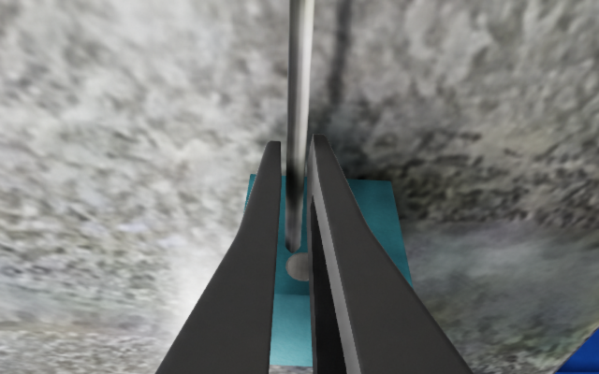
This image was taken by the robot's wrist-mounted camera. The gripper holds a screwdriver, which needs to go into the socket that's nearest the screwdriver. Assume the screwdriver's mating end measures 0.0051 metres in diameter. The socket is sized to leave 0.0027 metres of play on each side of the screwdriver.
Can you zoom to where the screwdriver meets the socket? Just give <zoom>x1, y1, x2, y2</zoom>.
<zoom>210, 190, 340, 320</zoom>
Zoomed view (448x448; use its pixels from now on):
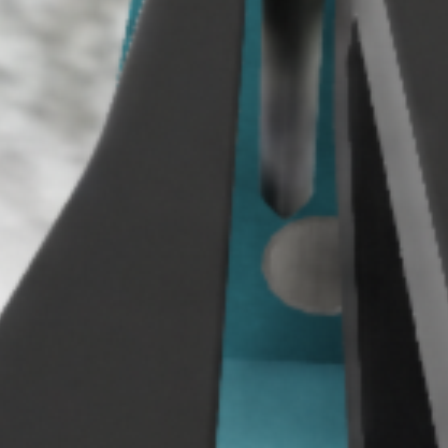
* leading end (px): (284, 216)
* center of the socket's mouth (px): (323, 263)
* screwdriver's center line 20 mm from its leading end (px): (289, 90)
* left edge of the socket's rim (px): (269, 260)
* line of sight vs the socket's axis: 38°
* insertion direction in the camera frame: [-0.05, 0.75, 0.66]
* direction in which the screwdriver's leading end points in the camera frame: [-0.03, 0.66, 0.75]
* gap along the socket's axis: 5.2 mm
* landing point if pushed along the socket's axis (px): (283, 249)
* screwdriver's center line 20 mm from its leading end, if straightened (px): (293, 68)
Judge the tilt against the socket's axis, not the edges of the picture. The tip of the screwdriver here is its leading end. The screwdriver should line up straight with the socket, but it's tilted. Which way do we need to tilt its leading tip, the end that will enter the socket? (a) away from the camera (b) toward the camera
b
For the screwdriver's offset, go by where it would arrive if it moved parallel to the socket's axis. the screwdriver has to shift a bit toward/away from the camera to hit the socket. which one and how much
toward, 1.4 mm
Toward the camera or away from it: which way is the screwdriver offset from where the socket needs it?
Away
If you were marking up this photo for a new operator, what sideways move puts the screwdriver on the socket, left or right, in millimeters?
Right, 4.1 mm
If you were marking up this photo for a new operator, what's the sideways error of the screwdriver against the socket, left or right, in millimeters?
Left, 4.1 mm
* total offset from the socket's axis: 4.3 mm
